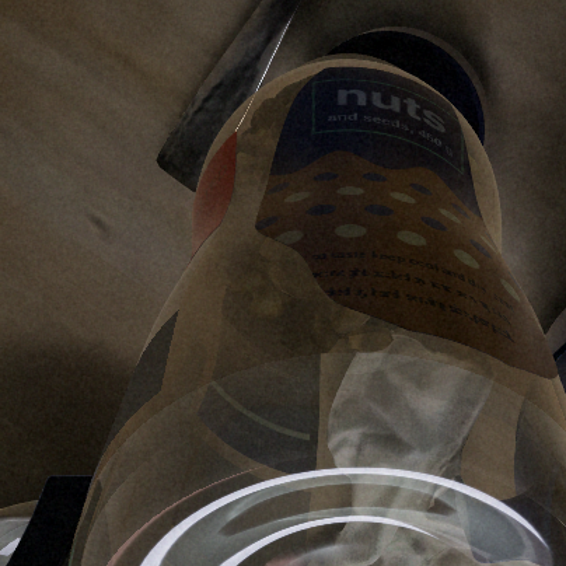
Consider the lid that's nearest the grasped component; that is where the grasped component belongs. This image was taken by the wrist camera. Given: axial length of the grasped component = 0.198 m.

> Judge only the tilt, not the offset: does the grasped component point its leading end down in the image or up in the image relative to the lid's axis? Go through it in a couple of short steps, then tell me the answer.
Leading end at [350, 142]
50 mm back along its center line: [349, 202]
If it were straight, that would be at [304, 182]
The difference has a component of 20.7 px down in the image
At about 3.4 px/mm, that's 20.7 / 3.4 = 6.1 mm
Its rear end leans asin(6.1 / 50) = 7° that way, so its leading end points up in the image
So: Up

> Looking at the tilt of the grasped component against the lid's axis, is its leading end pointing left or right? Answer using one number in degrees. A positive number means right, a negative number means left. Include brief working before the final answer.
Leading end at [350, 142]
50 mm back along its center line: [349, 202]
If it were straight, that would be at [304, 182]
The difference has a component of 42.7 px right
At about 3.42 px/mm, that's 42.7 / 3.42 = 12.5 mm
Its rear end leans asin(12.5 / 50) = 14° that way, so its leading end points left
So: -14

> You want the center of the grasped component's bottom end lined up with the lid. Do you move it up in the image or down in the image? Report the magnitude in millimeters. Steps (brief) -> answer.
Leading end at [350, 142], lid at [390, 127]
Gap along the axis ≈ 13.7 mm
Pushed straight in, it lands at [360, 134]
Its miss has a component of 7.3 px down in the image
Scale that way ≈ 2.83 px/mm
Offset = 7.3 / 2.83 = 2.6 mm
So: 2.6 mm up

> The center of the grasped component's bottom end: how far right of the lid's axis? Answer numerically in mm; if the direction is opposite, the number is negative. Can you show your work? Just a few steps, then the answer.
Leading end at [350, 142], lid at [390, 127]
Gap along the axis ≈ 13.7 mm
Pushed straight in, it lands at [360, 134]
Its miss has a component of 30.3 px left
Scale that way ≈ 2.8 px/mm
Offset = 30.3 / 2.8 = 10.8 mm
So: -10.8
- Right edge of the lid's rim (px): [479, 130]
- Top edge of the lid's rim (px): [388, 35]
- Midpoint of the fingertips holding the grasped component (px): [352, 476]
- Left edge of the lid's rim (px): [303, 125]
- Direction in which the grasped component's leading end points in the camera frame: [-0.10, -0.44, 0.89]
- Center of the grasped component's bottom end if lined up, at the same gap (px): [381, 136]
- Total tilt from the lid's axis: 16 deg
